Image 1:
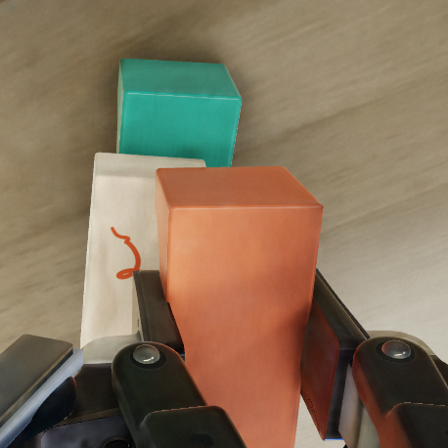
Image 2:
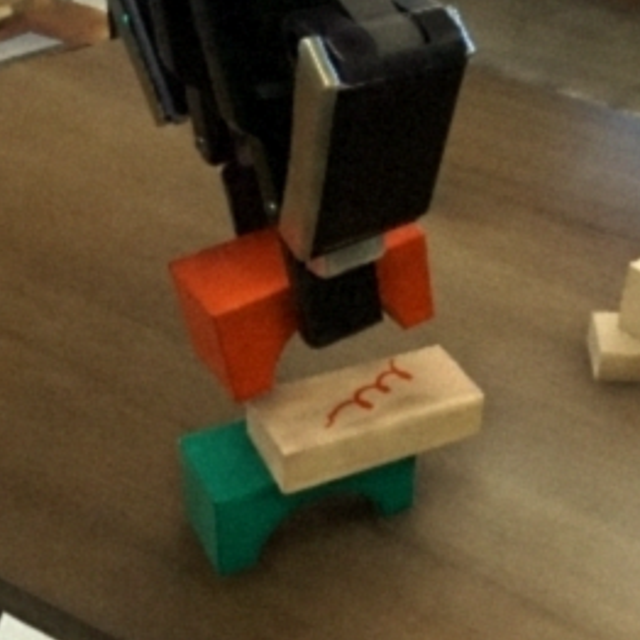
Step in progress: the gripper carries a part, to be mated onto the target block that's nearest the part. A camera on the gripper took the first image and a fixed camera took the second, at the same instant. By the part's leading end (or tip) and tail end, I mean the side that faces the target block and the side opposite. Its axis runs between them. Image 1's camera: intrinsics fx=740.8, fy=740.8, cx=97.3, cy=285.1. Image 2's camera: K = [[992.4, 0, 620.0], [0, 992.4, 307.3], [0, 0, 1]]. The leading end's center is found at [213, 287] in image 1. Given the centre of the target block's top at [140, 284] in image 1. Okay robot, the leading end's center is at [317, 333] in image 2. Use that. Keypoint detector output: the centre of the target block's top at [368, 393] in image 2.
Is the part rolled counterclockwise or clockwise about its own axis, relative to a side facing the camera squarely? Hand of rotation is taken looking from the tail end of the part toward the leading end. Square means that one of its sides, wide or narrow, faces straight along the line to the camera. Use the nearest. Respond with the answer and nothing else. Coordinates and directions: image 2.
Counterclockwise
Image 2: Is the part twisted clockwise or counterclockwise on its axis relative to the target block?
Counterclockwise
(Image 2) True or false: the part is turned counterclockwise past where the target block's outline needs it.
True
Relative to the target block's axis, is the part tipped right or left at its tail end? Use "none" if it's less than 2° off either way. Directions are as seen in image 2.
Left
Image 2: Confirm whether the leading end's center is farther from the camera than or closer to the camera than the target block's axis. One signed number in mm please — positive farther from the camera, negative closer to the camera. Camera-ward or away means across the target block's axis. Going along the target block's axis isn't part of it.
11.2
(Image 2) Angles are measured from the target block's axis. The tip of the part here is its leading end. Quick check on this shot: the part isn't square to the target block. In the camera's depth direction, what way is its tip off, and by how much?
Away from the camera, 4°
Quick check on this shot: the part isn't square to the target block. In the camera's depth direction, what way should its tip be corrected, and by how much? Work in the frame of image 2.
Toward the camera, 4°
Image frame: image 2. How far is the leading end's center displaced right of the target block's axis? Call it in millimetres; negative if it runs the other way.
-14.5
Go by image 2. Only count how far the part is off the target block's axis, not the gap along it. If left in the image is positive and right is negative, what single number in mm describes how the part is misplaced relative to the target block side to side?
+14.5 mm
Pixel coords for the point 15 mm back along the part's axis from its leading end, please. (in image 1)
[224, 313]
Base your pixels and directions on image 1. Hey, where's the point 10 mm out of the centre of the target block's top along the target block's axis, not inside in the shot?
[142, 305]
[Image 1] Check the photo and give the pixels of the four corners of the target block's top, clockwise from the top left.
[93, 174], [213, 182], [179, 376], [78, 370]
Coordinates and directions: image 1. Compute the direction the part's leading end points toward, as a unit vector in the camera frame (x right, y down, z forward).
[-0.02, -0.40, 0.92]
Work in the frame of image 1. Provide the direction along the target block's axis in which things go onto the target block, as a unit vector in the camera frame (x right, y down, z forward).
[0.00, -0.54, 0.84]
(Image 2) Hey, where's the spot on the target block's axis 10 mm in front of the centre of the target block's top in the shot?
[369, 365]
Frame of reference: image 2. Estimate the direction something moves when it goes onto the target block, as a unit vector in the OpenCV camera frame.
[-0.16, 0.84, 0.52]
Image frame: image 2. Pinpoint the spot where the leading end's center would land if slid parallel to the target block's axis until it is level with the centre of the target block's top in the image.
[317, 369]
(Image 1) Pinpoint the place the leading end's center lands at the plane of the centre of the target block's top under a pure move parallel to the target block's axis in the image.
[206, 259]
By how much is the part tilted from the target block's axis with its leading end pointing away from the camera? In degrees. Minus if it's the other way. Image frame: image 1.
9
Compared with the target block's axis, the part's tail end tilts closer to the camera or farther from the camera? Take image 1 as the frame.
Closer
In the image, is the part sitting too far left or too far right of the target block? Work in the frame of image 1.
Right
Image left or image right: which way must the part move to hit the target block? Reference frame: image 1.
Image left
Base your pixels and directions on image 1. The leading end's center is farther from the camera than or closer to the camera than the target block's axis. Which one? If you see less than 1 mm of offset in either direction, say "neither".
Closer
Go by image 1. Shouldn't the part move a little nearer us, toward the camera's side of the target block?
No
